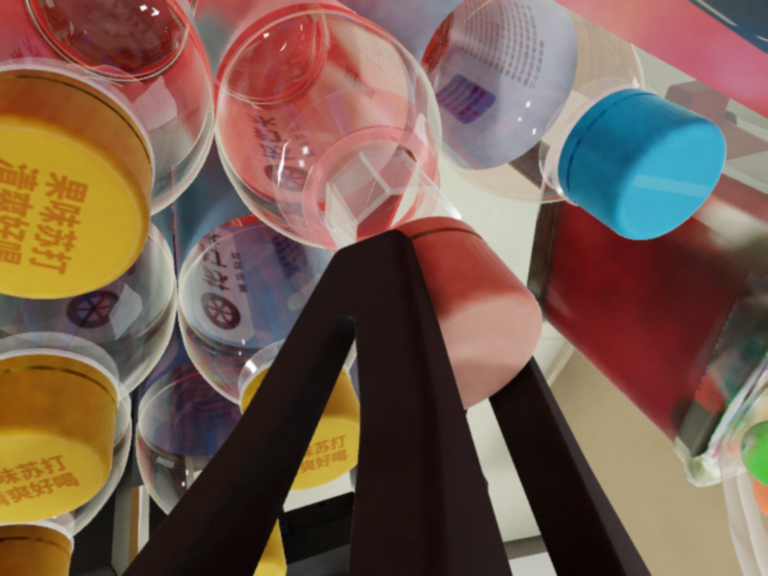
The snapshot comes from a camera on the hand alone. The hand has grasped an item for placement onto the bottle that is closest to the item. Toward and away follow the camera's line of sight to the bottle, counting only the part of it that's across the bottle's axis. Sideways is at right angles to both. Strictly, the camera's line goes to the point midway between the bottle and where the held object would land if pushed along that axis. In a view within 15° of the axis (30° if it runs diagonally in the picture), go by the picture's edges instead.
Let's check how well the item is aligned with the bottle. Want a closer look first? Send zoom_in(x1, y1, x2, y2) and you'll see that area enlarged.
zoom_in(270, 150, 570, 450)
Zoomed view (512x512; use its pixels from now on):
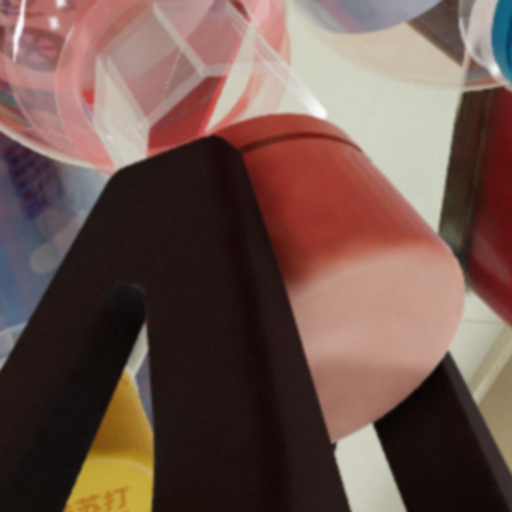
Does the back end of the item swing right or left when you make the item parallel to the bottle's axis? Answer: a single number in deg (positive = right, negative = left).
-1
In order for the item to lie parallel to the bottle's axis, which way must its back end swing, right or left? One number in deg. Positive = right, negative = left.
-1
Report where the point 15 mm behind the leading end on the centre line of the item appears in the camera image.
(313, 324)
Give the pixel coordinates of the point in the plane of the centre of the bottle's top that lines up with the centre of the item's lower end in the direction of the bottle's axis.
(222, 190)
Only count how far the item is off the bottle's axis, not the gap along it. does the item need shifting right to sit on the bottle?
yes
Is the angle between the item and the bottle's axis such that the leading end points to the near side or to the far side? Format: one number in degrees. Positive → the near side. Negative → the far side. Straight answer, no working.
5
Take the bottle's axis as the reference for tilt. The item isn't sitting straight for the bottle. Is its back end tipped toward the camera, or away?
Away
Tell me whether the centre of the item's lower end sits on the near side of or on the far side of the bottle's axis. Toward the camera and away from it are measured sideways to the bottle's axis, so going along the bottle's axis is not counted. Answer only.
far side
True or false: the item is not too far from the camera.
False
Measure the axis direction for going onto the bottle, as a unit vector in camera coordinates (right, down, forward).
[-0.33, -0.58, 0.74]
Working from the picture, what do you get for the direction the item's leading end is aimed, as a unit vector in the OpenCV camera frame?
[-0.38, -0.62, 0.68]
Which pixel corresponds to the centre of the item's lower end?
(248, 229)
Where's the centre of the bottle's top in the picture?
(229, 155)
